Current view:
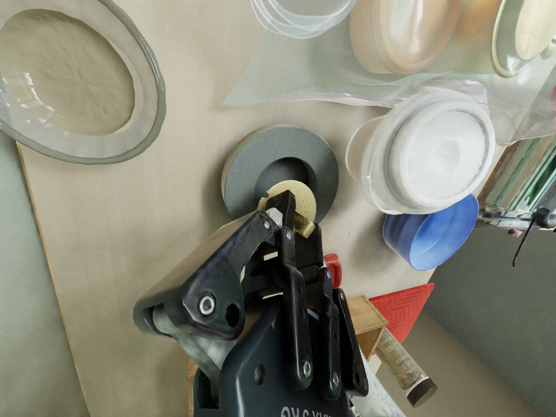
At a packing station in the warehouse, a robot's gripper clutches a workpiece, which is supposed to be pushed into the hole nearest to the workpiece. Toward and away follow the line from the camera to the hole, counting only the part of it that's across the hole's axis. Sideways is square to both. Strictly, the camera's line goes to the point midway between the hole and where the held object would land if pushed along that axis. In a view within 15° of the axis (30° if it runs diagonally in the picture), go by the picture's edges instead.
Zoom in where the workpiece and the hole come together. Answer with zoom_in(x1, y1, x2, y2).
zoom_in(200, 120, 390, 310)
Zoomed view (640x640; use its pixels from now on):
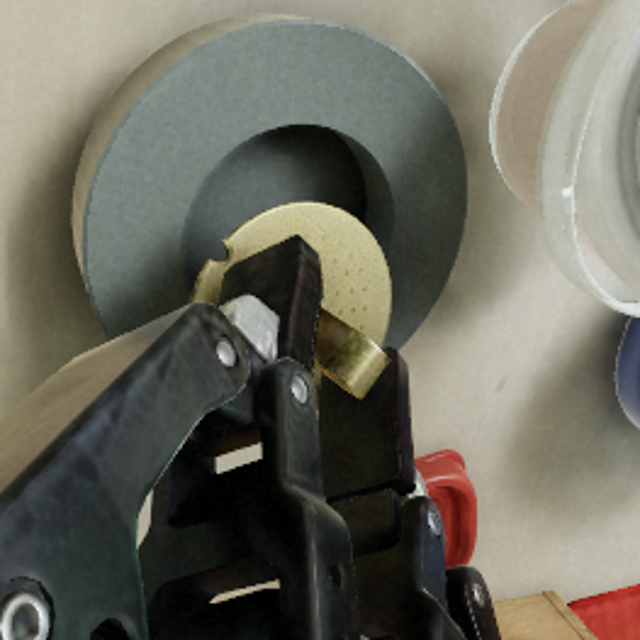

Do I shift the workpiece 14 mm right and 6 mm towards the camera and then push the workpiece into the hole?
Not yet. Tilt the workpiece's tail end 12.6° left, pivoting on its leading end. Then make that move, and push it straight in.

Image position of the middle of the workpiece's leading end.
x=291, y=321

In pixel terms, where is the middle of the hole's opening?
x=293, y=241

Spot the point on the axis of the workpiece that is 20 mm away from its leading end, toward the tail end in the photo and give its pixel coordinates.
x=339, y=346

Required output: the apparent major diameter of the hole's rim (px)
231

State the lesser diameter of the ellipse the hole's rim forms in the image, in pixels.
197

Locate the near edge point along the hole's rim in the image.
x=218, y=161

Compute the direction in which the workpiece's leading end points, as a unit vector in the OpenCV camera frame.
[-0.49, -0.24, 0.84]

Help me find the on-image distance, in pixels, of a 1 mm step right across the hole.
3.8

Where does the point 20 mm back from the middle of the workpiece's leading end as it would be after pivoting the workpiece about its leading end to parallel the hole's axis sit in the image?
x=325, y=360

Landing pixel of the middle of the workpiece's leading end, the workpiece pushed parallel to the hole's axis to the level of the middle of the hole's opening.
x=267, y=292
